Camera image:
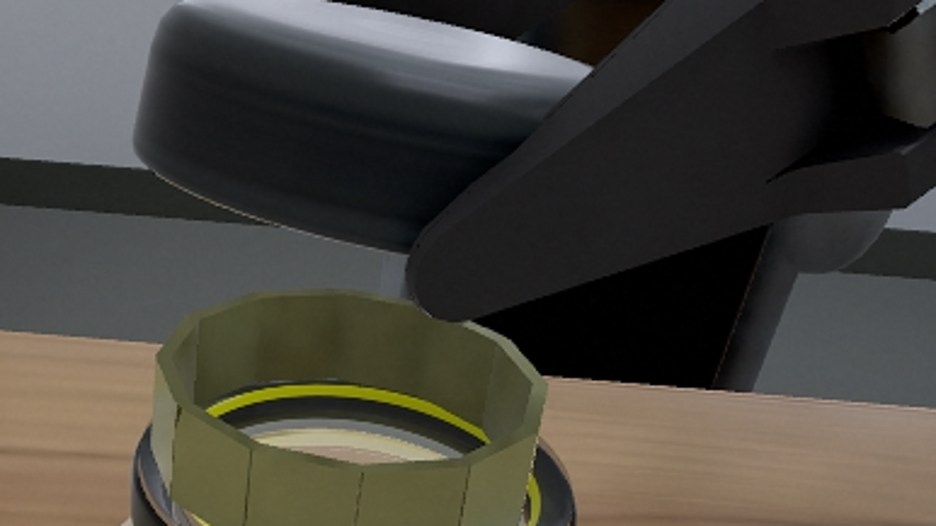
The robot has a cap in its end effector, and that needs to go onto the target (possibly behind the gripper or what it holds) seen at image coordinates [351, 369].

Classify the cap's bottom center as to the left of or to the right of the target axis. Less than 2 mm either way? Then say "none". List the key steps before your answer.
Bottom at (369, 192), target at (351, 369)
Gap along the axis ≈ 17.0 mm
Pushed straight on, it lands at (346, 369)
Its miss has a component of 4.4 px to the left
Scale that way ≈ 11.16 px/mm
Offset = 4.4 / 11.16 = 0.4 mm
So: none
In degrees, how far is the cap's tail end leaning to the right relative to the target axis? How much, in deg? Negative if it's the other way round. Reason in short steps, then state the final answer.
Bottom at (369, 192)
10 mm back along its center line: (396, 73)
If it were straight, that would be at (383, 75)
The difference has a component of 12.8 px to the right
At about 12.35 px/mm, that's 12.8 / 12.35 = 1.0 mm
Its tail end leans asin(1.0 / 10) = 6° that way, so its bottom points to the left
So: 6
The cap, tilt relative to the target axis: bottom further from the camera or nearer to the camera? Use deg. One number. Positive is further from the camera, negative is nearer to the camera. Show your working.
If it were straight, the cap would be seen about 70° from end-on
It's seen about 79° from end-on
Its tail end leans 79 - 70 = 9° further from the camera, so its bottom points nearer to the camera
So: -9
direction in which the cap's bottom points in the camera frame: [-0.18, 0.91, 0.36]
